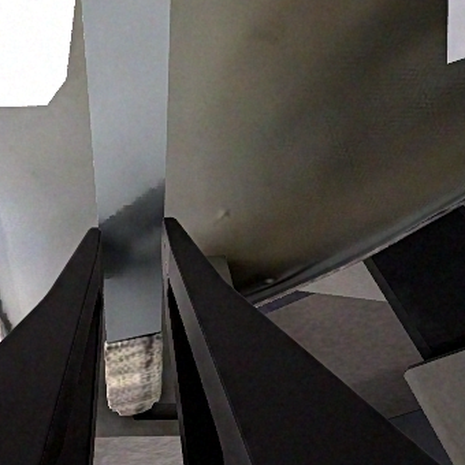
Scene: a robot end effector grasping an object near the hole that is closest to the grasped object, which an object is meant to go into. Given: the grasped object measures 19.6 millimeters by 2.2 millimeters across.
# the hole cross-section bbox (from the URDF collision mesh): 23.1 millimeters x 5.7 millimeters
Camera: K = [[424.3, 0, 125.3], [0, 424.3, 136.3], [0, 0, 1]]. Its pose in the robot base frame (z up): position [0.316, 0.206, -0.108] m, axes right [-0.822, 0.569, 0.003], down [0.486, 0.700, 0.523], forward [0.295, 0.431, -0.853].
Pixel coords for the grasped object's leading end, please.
(135, 411)
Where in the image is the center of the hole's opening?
(163, 411)
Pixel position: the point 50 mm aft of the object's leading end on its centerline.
(133, 323)
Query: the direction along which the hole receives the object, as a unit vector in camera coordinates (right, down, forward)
[0.04, 0.85, 0.52]
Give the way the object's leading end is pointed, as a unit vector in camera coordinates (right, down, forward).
[0.02, 0.86, 0.51]
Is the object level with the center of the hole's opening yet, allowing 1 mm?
Yes
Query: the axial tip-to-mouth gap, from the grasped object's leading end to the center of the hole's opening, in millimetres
0.5 mm
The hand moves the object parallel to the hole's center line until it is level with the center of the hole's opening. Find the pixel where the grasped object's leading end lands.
(135, 412)
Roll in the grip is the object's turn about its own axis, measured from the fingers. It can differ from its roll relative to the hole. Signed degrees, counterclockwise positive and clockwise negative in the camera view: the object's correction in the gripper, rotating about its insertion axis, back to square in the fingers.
-12°
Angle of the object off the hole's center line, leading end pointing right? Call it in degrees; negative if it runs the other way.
-1
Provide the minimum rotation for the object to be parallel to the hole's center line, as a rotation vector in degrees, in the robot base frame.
[-1, 1, 1]
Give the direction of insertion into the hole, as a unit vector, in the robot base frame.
[0.54, 0.84, 0.00]
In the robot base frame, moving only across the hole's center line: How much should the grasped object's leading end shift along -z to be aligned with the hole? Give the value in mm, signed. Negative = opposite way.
0.0
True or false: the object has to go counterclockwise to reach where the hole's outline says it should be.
False.
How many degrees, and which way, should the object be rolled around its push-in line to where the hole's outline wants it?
12° clockwise.
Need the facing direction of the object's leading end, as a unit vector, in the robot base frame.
[0.55, 0.84, 0.02]
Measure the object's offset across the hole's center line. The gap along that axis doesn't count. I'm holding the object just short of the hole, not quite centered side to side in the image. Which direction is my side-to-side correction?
Rightward.
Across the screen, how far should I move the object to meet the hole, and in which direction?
10.2 mm to the right
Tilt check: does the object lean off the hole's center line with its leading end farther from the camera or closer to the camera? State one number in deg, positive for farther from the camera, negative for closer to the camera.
-1
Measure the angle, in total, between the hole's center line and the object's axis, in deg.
1°
